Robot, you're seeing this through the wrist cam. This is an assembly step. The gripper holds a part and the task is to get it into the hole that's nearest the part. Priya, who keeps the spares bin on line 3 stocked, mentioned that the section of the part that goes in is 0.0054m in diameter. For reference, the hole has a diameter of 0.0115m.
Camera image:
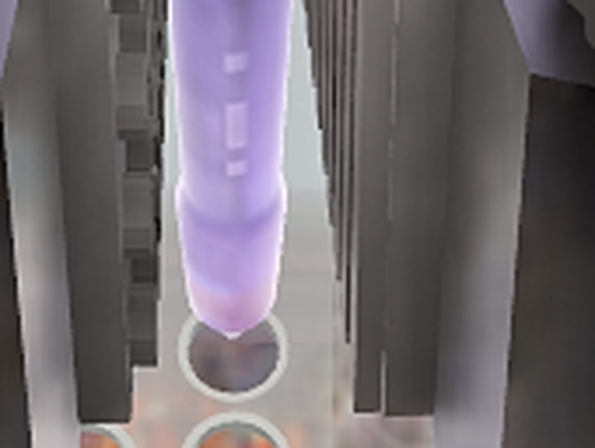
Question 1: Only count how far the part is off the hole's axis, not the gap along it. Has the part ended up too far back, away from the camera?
Yes
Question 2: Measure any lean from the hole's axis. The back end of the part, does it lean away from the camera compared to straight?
No
